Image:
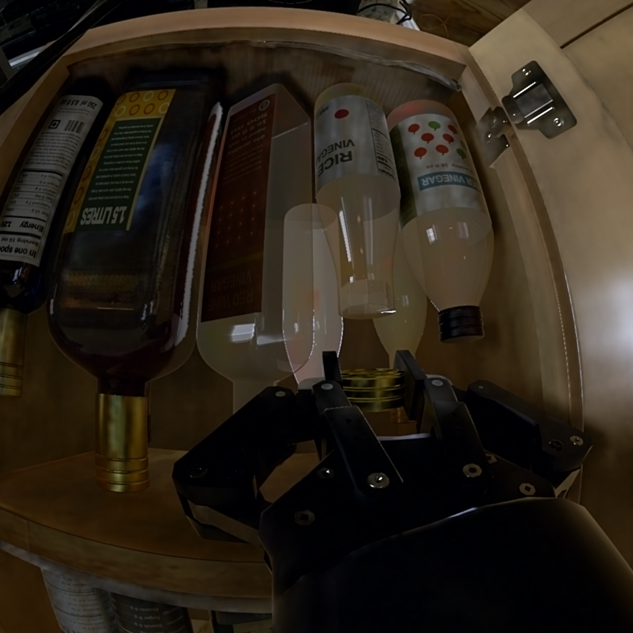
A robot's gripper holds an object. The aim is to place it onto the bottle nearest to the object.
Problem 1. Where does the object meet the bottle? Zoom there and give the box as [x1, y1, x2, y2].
[250, 230, 460, 440]
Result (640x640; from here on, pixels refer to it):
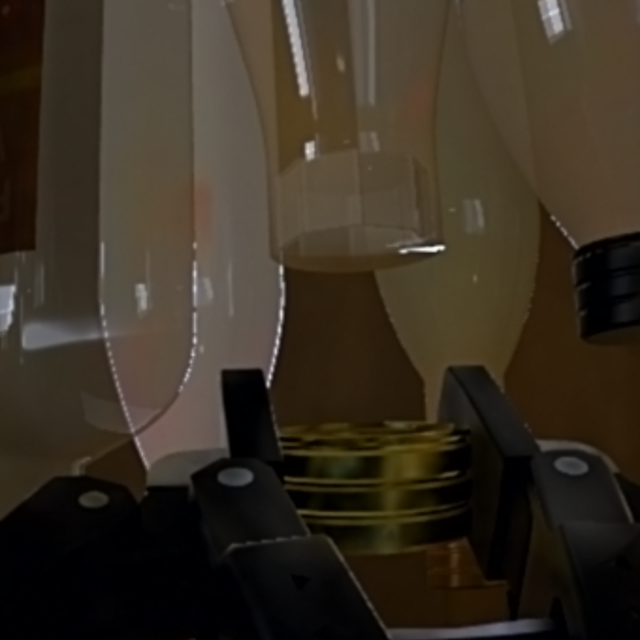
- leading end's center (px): [366, 428]
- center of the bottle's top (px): [357, 251]
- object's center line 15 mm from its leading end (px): [367, 519]
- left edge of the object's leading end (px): [261, 431]
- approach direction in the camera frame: [-0.02, -0.97, 0.24]
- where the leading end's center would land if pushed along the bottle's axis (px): [356, 229]

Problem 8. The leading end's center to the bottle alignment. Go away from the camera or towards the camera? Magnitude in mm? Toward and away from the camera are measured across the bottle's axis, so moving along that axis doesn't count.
away, 14.8 mm

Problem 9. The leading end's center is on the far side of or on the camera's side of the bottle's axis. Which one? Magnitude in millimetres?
camera's side, 14.8 mm

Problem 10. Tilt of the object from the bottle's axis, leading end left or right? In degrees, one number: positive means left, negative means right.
-1

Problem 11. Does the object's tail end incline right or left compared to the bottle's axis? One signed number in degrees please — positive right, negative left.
-1

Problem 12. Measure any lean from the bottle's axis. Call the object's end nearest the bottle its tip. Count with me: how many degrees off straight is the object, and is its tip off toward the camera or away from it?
8 degrees, toward the camera.
